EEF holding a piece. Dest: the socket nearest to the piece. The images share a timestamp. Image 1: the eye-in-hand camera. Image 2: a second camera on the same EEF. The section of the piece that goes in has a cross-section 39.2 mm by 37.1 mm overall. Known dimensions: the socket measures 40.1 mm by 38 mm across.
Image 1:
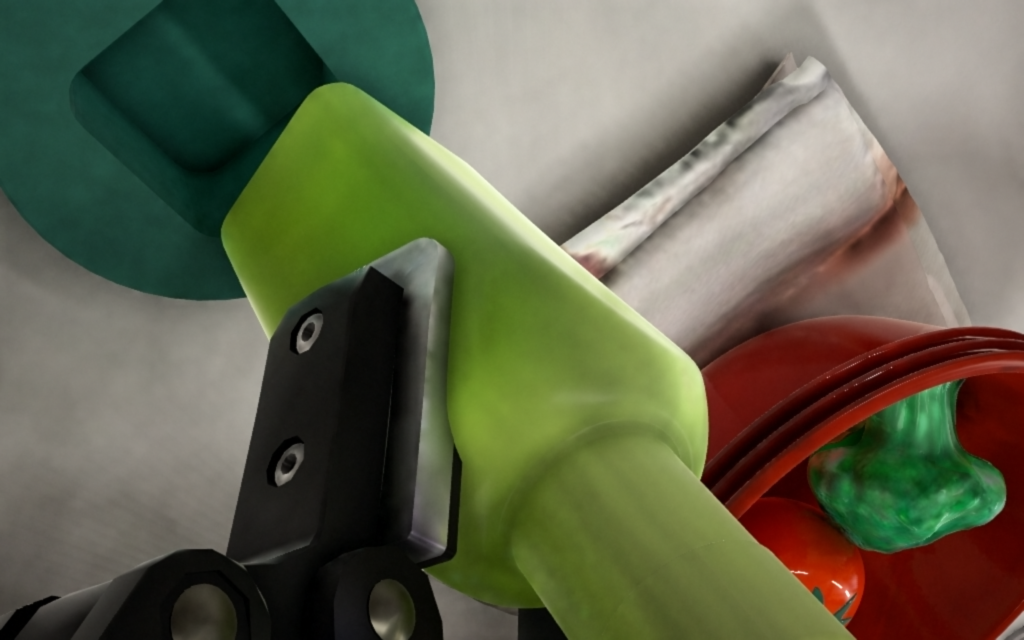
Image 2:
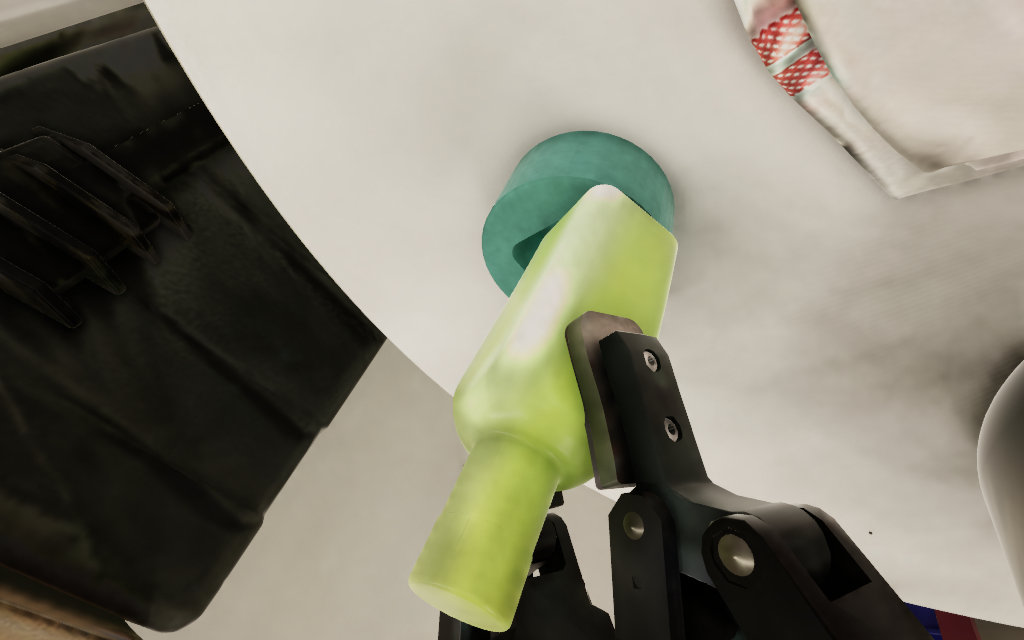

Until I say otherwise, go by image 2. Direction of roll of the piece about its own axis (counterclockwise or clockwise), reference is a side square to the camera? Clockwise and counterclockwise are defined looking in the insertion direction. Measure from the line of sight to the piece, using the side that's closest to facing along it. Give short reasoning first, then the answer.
Across its leading end, its midline runs from x=566, y=212 to x=645, y=276
Square to the camera, that would run from x=557, y=228 to x=657, y=262
So it's rolled about 24° clockwise
So: Clockwise
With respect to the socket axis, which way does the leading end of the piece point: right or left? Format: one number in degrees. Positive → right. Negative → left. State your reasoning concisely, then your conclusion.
Leading end at x=606, y=245
50 mm back along its center line: x=569, y=344
If it were straight, that would be at x=579, y=350
The difference has a component of 11.8 px left
At about 3.58 px/mm, that's 11.8 / 3.58 = 3.3 mm
Its tail end leans asin(3.3 / 50) = 4° that way, so its leading end points right
So: 4
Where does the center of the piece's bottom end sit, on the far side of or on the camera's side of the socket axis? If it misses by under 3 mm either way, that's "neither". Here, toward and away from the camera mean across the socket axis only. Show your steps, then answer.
Image 2: leading end at x=606, y=245, socket at x=570, y=263
Image 1: leading end at x=355, y=210, socket at x=224, y=111
Let g be the gap along the axis, d the offset away from image 2's camera, and s the offset to the right in image 2
s ≈ 11.3 mm
In image 2 it looks -9.7 mm out along the axis: 0.65 g + 0.76 d - 0.03 s = -9.7
In image 1 it looks 14.7 mm across the axis (right is positive): -0.88 d - 0.47 s = 14.7
Solving: g = 12.2 mm, d = -22.7 mm
So: Camera's side
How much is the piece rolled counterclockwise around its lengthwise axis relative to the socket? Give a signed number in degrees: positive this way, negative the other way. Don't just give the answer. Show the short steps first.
Across its leading end, its midline runs from x=566, y=212 to x=645, y=276
Matched to the socket, that would run from x=576, y=204 to x=634, y=282
So it's rolled about 16° counterclockwise
So: 16
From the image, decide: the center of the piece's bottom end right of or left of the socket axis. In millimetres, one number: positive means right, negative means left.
11.3
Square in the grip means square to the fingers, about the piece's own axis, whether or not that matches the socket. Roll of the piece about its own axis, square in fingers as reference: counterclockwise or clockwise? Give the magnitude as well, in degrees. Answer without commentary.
Counterclockwise, 4 deg
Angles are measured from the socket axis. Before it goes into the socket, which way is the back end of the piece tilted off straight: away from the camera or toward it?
The back end is tilted 2° toward the camera.
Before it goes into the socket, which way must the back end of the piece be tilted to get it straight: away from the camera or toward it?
The back end must be tilted 2° away from the camera.
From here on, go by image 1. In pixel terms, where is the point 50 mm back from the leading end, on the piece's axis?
x=459, y=346
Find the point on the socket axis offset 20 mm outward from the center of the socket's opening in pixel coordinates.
x=243, y=157
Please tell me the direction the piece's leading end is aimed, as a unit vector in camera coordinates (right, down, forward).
[-0.41, -0.47, 0.78]
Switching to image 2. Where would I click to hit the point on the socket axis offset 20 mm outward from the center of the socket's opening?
x=559, y=295
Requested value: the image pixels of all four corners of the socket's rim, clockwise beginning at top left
x=505, y=250, x=582, y=206, x=638, y=277, x=560, y=309
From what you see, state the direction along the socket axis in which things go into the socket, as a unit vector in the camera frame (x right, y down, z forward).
[0.29, -0.70, 0.65]
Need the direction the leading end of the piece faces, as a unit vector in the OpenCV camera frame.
[0.35, -0.66, 0.66]
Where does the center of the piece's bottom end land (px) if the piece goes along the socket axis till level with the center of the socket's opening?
x=611, y=225
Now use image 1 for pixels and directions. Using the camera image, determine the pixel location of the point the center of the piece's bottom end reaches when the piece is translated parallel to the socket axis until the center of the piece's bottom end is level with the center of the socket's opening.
x=339, y=182
